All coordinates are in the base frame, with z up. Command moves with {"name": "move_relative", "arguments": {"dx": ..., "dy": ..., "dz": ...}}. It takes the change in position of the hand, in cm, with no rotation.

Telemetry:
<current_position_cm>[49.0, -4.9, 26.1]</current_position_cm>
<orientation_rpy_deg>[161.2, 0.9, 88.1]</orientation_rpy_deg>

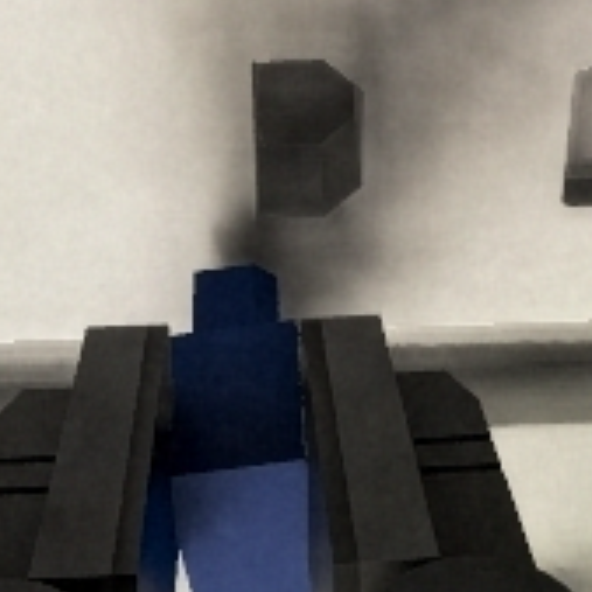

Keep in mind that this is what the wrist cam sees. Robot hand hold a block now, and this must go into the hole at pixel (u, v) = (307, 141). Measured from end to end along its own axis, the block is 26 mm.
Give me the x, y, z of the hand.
[49.0, -4.9, 26.1]
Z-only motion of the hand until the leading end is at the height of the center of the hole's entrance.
{"name": "move_relative", "arguments": {"dx": 0.0, "dy": 0.0, "dz": -0.3}}
